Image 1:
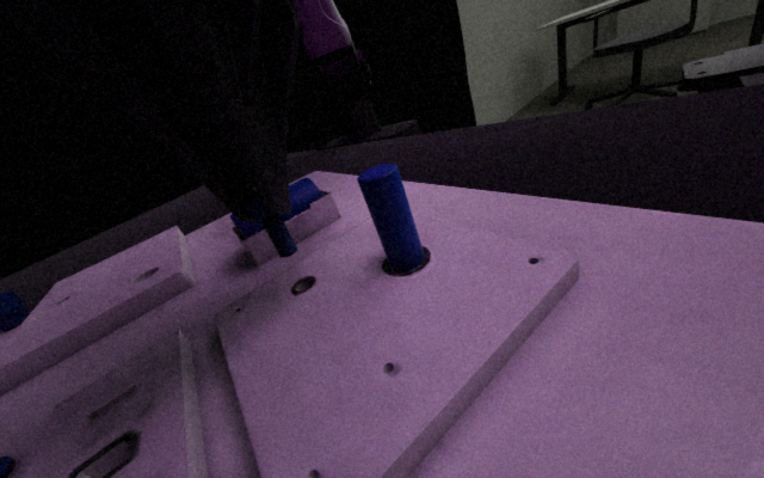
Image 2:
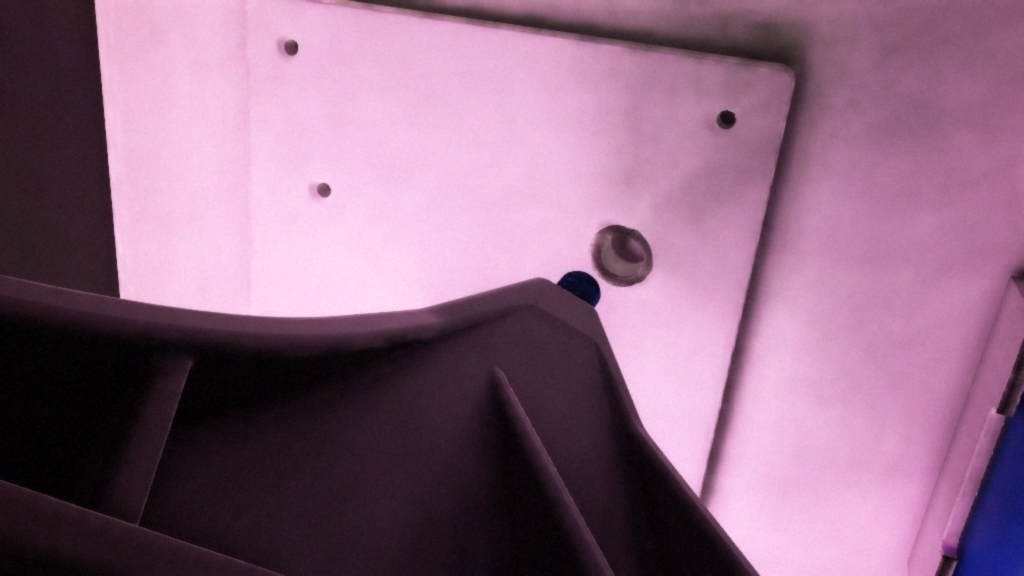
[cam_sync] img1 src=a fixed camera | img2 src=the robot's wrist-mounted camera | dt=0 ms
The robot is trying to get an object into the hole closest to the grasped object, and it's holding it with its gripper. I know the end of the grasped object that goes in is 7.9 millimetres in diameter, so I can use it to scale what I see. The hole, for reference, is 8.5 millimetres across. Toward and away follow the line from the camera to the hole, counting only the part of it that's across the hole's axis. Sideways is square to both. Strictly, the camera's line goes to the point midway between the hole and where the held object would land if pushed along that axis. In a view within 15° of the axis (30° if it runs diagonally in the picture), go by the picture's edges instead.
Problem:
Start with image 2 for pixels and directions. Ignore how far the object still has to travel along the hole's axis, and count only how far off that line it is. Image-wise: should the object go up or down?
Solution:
Up
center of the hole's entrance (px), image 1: (303, 284)
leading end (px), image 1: (289, 252)
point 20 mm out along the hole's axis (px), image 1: (283, 249)
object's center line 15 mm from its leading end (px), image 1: (272, 222)
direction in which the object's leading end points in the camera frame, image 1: [0.29, 0.84, 0.46]
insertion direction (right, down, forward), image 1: [0.31, 0.83, 0.47]
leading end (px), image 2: (579, 290)
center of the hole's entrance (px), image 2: (622, 256)
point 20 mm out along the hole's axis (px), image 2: (596, 291)
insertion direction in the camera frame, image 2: [0.34, -0.34, 0.88]
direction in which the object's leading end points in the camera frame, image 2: [0.35, -0.35, 0.87]
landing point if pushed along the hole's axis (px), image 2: (605, 258)
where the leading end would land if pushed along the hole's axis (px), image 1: (308, 286)
